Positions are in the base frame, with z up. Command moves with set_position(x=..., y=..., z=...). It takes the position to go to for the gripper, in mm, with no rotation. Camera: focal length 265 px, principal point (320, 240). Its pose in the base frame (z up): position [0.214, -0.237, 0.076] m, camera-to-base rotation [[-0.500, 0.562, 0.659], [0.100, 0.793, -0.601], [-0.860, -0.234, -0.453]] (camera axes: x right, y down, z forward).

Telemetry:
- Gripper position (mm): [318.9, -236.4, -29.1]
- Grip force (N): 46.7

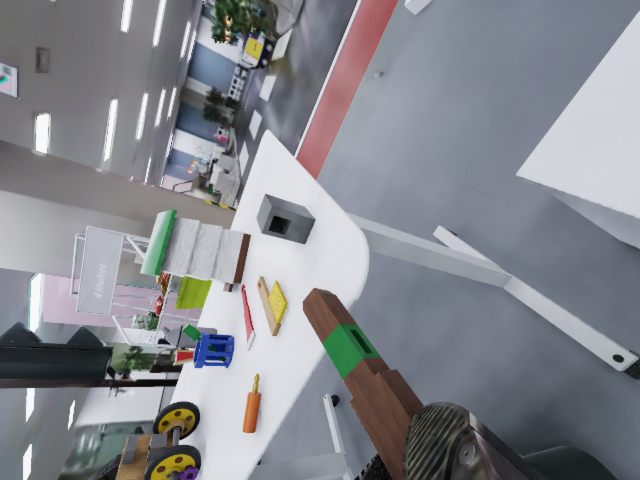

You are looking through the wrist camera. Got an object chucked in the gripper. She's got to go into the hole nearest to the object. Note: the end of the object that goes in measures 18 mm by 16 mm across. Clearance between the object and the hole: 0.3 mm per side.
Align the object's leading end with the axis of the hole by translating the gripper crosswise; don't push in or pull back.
set_position(x=318.9, y=-236.4, z=-29.4)
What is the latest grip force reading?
46.7 N
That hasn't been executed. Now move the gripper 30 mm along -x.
set_position(x=288.9, y=-236.4, z=-29.1)
